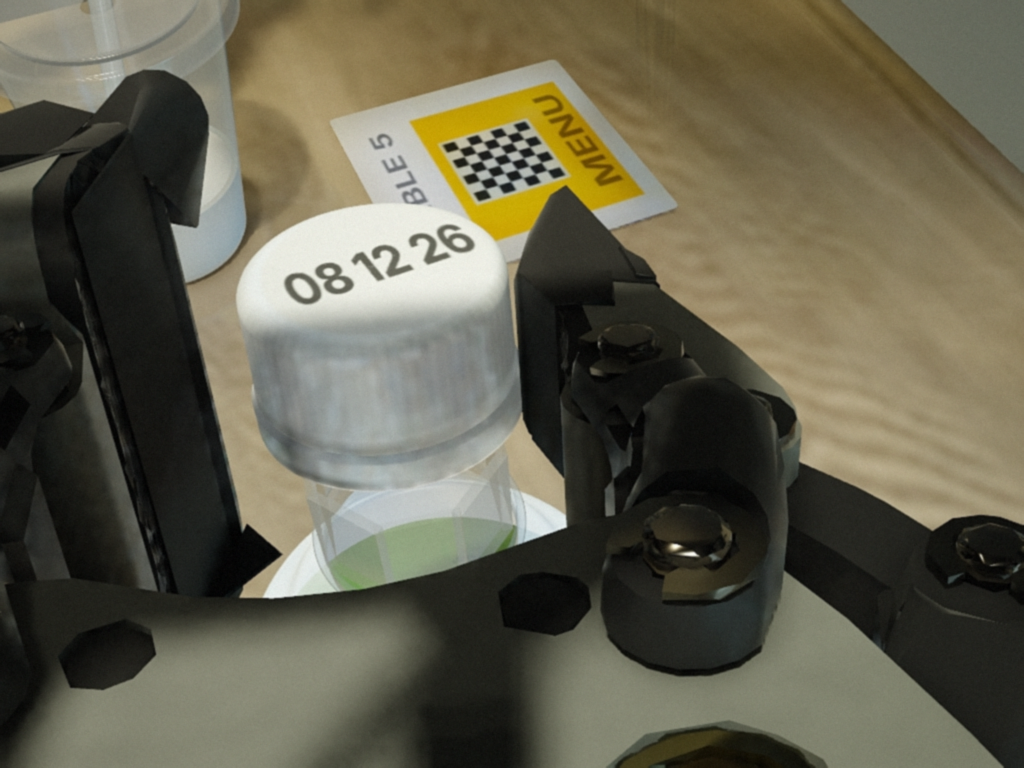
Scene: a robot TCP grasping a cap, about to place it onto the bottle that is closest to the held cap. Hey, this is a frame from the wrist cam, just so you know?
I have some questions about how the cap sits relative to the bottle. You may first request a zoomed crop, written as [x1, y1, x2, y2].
[250, 180, 650, 580]
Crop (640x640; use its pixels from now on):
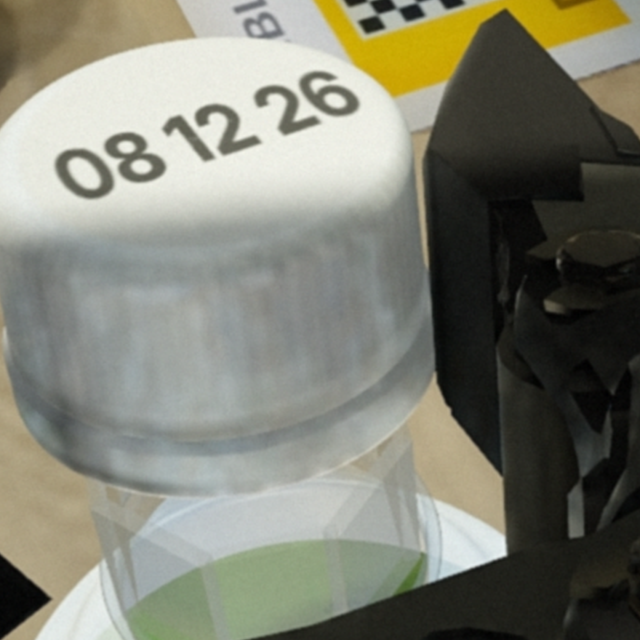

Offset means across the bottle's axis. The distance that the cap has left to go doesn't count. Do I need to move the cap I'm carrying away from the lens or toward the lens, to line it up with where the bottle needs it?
I need to move it toward the lens.

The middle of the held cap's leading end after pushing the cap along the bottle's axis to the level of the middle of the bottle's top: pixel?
(236, 405)

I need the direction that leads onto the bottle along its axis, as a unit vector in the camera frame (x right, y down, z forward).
[0.04, 0.63, 0.77]

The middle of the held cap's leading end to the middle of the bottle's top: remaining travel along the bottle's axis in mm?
4.8 mm

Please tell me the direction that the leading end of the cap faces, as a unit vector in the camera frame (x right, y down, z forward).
[0.06, 0.77, 0.63]

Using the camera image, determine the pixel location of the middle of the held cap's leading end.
(229, 367)

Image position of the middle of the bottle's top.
(241, 421)

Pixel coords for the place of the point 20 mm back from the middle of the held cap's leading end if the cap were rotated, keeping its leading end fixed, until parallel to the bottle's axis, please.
(195, 186)

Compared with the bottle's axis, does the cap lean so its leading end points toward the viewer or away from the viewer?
Toward
